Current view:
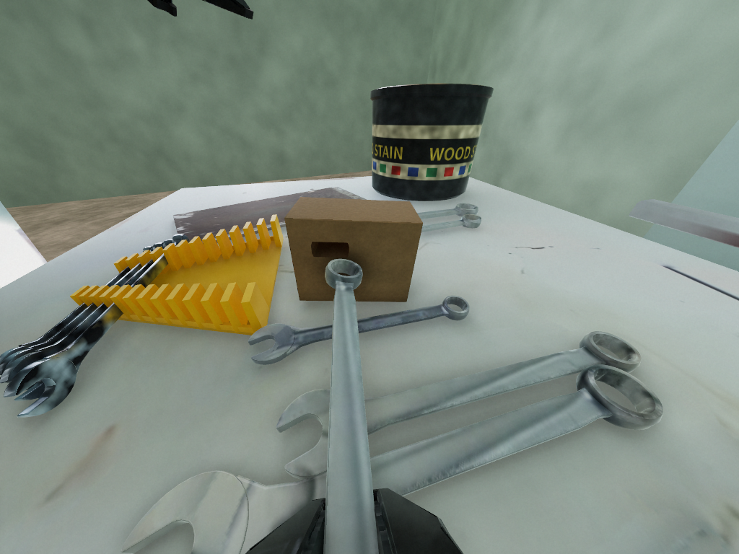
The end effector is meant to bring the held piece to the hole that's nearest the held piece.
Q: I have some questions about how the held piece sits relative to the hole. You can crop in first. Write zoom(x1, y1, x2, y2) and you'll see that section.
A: zoom(270, 220, 420, 370)
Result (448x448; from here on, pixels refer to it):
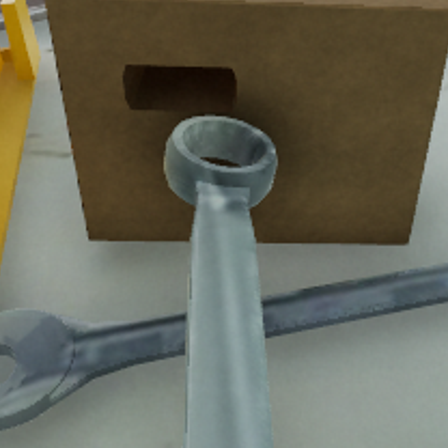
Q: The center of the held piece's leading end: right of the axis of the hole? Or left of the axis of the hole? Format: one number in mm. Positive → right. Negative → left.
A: 7.9
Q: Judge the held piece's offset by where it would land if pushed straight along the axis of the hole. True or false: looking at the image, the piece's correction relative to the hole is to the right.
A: False
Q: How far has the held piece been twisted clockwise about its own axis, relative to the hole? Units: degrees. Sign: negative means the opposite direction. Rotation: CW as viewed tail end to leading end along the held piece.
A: 11
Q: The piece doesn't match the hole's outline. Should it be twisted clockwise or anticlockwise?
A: anticlockwise
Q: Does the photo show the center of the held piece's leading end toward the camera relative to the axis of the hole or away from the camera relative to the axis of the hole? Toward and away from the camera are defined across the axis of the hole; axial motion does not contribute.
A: away
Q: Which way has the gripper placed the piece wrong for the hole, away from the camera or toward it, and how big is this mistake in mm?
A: Away from the camera, 5.5 mm.
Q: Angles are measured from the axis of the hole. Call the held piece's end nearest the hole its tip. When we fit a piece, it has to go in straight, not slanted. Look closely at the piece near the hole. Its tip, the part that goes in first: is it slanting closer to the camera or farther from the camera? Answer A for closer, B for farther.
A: B
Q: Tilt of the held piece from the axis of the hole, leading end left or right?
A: left
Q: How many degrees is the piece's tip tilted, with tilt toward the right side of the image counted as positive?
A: -4°
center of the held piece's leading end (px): (220, 133)
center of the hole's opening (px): (180, 89)
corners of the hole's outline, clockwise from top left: (121, 64), (236, 68), (236, 112), (126, 109)
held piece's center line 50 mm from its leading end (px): (224, 367)
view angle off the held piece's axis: 31°
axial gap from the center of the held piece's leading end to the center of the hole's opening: 3.0 mm
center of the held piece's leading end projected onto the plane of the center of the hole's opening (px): (221, 124)
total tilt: 4°
